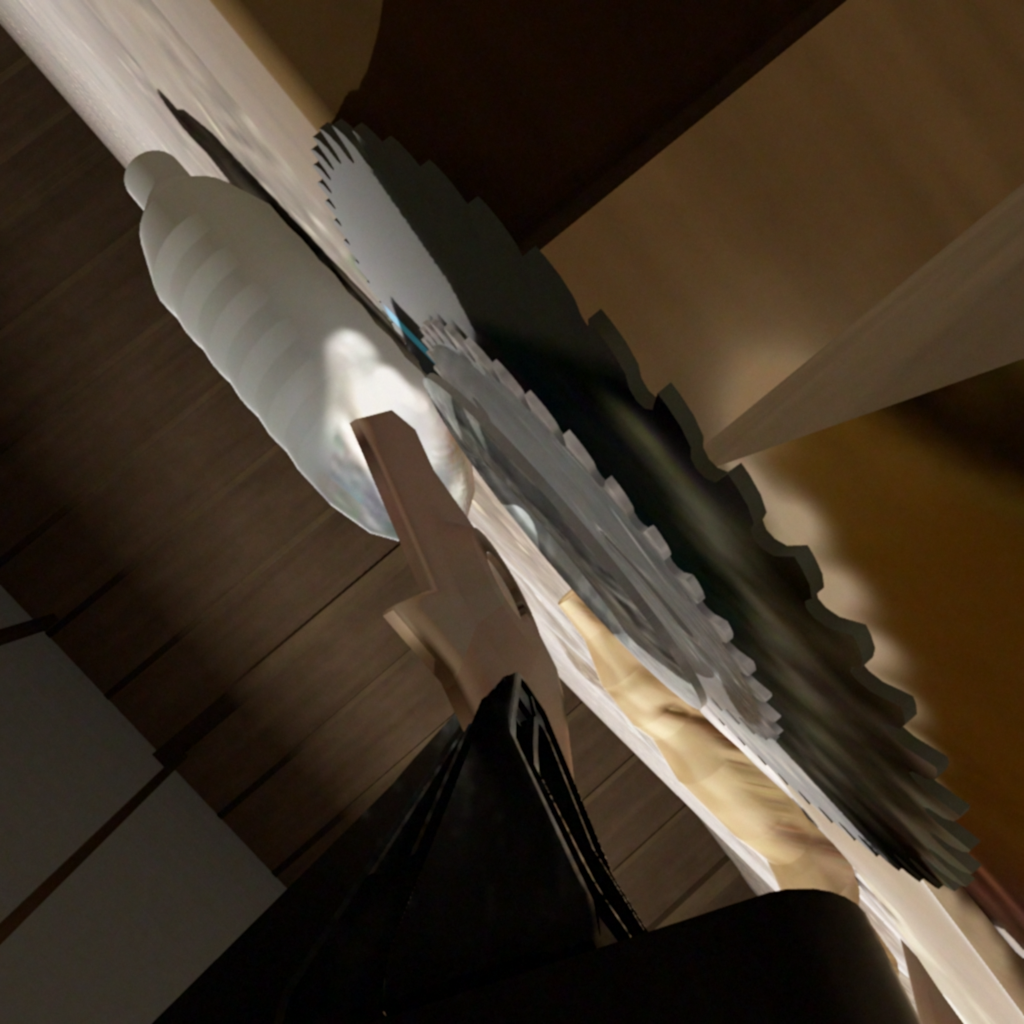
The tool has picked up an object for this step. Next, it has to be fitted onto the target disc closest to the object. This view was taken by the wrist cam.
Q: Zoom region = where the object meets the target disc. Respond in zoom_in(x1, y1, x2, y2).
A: zoom_in(300, 270, 800, 770)
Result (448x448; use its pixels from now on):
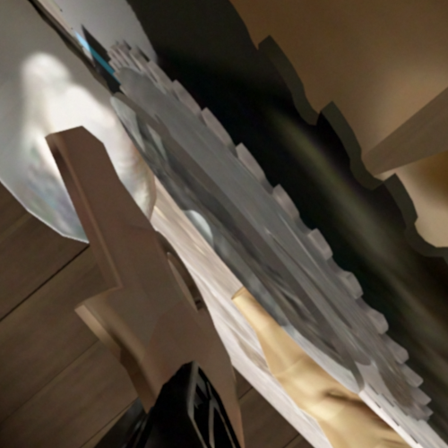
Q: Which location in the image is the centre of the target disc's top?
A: (231, 264)
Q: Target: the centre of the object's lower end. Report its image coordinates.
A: (185, 284)
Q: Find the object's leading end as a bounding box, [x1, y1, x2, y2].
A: [151, 226, 219, 344]
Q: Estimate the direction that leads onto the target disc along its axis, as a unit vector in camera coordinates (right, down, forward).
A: [0.76, -0.65, 0.06]
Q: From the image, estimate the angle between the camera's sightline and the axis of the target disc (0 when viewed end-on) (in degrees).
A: 86.3
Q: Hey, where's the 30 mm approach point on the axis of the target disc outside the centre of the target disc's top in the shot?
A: (142, 340)
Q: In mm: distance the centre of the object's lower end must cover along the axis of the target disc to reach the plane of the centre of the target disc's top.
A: 13 mm
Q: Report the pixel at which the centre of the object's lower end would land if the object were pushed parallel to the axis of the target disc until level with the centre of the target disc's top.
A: (217, 256)
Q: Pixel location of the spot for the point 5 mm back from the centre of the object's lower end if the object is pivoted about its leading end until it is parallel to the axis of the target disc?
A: (173, 294)
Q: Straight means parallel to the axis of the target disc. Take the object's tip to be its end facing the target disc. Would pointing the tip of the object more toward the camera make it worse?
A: Yes
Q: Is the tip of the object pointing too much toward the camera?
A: Yes
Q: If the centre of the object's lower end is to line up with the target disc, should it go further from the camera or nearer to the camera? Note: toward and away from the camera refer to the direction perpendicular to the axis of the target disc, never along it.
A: Nearer
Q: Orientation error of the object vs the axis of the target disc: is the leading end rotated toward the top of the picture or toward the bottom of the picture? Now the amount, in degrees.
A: 11.3° down
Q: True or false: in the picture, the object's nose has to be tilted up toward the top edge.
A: True
